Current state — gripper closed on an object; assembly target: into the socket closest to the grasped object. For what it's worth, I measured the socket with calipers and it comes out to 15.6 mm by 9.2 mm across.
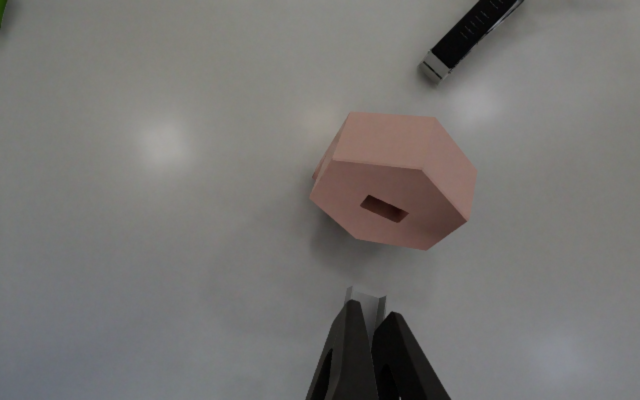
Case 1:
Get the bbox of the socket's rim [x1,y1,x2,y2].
[359, 194, 409, 223]
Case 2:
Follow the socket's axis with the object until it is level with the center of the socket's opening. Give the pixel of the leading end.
[387, 218]
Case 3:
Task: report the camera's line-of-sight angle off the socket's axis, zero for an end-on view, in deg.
57.8 degrees
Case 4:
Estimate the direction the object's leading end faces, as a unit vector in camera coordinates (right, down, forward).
[0.20, -0.89, 0.42]
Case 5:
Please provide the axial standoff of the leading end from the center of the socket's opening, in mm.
29.3 mm
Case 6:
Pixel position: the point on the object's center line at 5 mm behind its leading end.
[364, 307]
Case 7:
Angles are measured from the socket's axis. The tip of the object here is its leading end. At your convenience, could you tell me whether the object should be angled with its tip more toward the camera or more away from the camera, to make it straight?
Away
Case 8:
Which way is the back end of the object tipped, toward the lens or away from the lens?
Away from the lens
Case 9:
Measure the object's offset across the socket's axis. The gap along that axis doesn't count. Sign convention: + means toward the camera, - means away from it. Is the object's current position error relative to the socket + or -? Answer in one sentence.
The error is -.
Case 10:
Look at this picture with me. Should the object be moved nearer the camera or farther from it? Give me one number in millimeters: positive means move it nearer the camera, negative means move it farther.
+5.0 mm
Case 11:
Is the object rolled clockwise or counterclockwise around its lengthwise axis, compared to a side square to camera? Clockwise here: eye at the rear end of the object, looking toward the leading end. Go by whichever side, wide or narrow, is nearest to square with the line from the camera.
Clockwise
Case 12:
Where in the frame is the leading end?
[366, 292]
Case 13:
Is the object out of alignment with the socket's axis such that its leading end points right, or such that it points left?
Left
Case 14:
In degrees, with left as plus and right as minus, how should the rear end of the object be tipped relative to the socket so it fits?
+6.4°
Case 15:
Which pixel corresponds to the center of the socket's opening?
[383, 209]
